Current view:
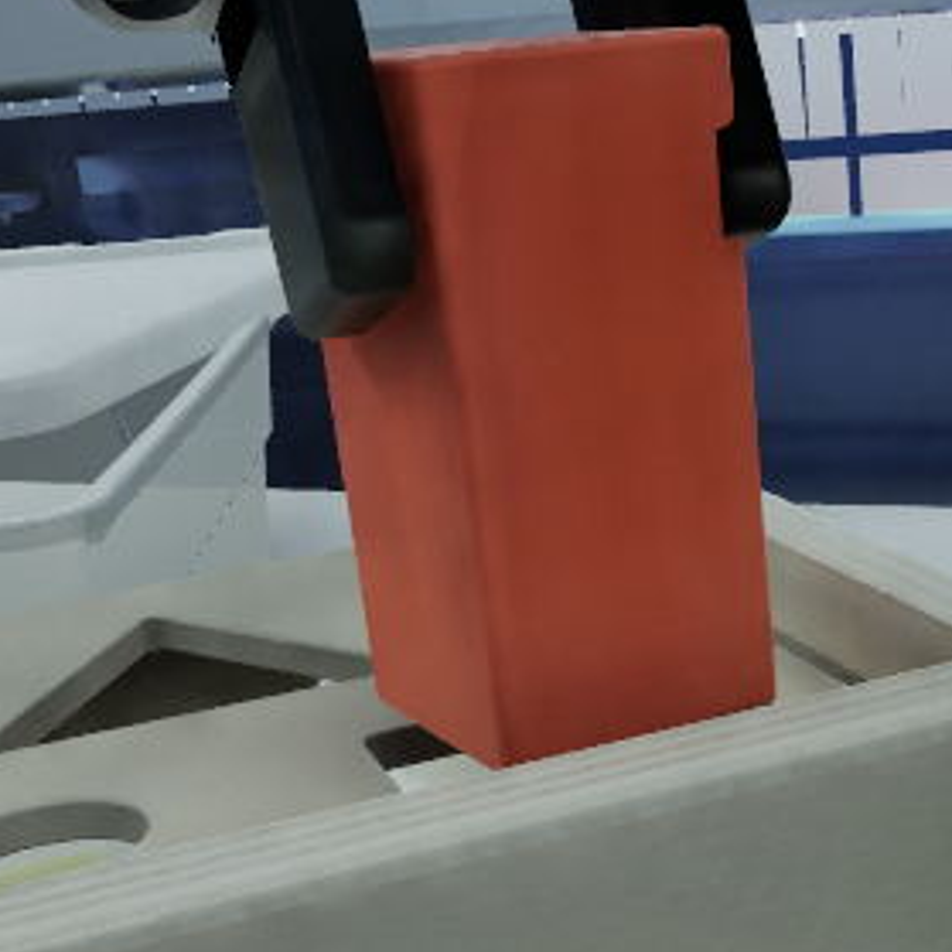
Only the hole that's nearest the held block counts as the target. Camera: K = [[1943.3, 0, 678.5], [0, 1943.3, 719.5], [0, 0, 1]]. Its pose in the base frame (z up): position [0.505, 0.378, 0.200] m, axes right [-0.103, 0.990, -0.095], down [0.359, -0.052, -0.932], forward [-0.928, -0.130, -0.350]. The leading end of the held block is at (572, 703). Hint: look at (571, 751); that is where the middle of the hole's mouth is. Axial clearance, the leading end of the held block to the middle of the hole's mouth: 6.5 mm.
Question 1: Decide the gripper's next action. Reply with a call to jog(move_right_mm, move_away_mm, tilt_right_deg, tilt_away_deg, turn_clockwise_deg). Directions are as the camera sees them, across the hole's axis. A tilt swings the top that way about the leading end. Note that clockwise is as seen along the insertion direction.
jog(-0.7, 4.1, -1, 0, 9)
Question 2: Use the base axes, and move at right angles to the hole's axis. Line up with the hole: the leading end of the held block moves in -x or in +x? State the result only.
-x
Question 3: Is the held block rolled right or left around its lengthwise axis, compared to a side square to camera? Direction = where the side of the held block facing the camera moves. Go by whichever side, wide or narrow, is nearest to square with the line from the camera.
right
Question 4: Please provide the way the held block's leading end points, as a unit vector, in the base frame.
[-0.01, -0.01, -1.00]
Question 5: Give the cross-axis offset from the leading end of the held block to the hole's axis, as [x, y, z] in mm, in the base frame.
[-3.9, -1.5, 0.0]
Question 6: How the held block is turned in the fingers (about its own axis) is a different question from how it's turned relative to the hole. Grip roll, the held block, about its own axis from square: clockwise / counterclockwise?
counterclockwise
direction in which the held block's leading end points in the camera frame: [0.08, 0.93, 0.36]
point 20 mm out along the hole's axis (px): (547, 557)
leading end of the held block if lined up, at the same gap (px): (564, 690)
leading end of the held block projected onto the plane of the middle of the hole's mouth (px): (580, 765)
